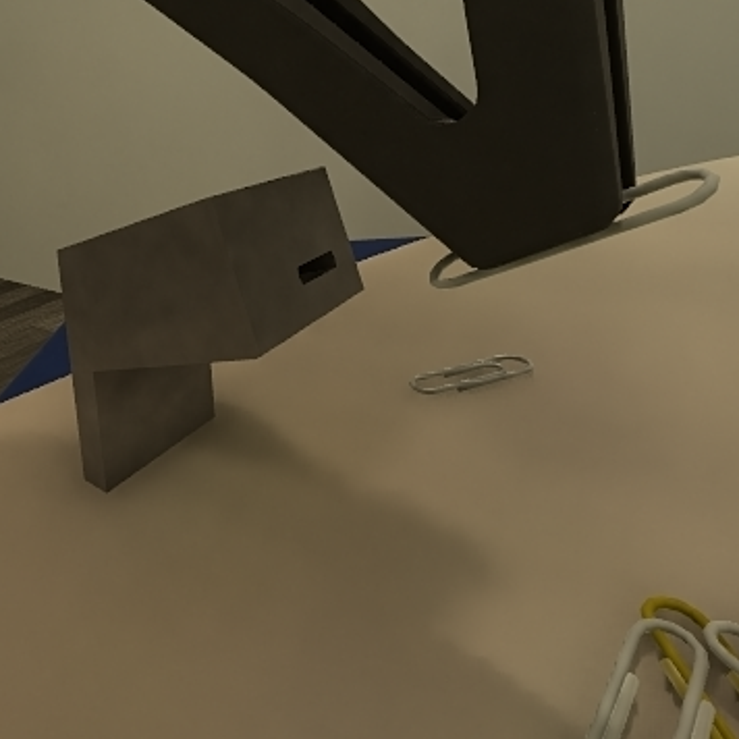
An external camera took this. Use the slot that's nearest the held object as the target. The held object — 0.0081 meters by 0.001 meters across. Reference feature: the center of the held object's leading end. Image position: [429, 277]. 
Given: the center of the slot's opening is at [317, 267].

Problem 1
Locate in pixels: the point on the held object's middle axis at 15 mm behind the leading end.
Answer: [555, 231]

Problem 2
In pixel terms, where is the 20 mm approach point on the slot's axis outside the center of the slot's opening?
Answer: [455, 239]

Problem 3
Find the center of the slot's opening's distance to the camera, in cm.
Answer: 8.3 cm

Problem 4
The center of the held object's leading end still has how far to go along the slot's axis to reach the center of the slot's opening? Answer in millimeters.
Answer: 16 mm

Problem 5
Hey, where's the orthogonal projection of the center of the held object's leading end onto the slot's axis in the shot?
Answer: [422, 246]

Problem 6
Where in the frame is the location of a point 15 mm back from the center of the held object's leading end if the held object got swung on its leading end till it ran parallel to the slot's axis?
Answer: [565, 255]

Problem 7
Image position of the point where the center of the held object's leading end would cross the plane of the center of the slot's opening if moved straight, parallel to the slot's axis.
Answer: [322, 294]

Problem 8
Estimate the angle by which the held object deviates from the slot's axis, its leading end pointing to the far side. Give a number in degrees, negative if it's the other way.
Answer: 1.3

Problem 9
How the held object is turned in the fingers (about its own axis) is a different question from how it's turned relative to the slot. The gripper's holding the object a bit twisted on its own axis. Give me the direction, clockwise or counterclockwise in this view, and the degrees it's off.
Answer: Counterclockwise, 21.1°

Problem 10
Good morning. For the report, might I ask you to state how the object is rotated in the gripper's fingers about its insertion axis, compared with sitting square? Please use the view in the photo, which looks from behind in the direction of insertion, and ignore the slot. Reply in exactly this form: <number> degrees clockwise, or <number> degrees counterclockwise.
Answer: 21.1 degrees counterclockwise

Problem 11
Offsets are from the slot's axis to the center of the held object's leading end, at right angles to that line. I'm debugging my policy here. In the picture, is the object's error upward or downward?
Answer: Downward

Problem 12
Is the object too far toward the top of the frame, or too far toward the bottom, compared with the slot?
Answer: Too far toward the bottom

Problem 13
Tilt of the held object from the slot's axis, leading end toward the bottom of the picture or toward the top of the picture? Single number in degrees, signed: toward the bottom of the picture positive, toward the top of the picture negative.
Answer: 9.7

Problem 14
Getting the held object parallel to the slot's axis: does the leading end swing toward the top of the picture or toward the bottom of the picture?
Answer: up

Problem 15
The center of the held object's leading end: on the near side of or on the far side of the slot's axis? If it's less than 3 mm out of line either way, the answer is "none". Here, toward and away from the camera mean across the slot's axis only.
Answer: none

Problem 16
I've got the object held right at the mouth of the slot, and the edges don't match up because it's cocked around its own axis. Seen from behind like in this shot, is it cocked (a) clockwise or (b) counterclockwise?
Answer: b

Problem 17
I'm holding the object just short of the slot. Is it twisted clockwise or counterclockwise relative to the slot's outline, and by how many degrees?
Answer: Counterclockwise, 17.7 degrees.
